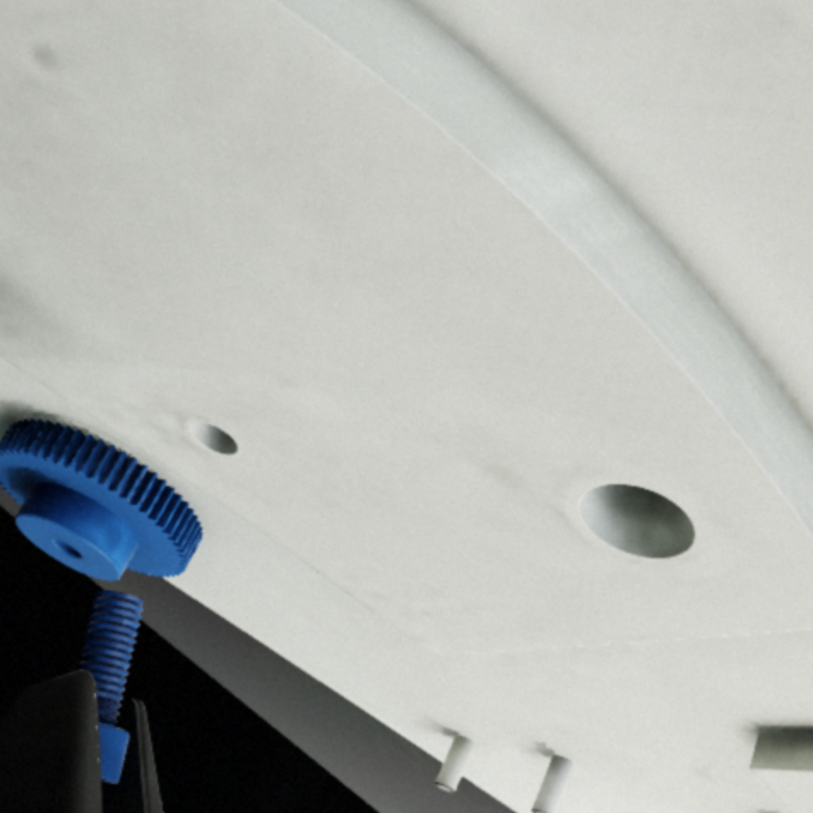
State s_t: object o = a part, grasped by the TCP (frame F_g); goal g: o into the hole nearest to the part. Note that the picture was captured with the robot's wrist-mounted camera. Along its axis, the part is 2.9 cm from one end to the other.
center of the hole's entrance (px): [214, 439]
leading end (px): [119, 598]
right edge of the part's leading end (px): [144, 604]
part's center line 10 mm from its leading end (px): [105, 658]
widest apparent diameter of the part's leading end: 51 px
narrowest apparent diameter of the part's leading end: 12 px
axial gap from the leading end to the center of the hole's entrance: 35 mm
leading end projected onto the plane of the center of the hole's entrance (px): [216, 426]

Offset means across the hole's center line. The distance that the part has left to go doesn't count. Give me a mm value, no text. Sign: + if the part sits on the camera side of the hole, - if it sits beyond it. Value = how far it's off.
5

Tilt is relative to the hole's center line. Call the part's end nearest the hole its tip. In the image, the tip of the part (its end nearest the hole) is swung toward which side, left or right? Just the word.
left

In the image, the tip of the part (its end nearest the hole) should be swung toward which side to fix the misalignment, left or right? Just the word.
right
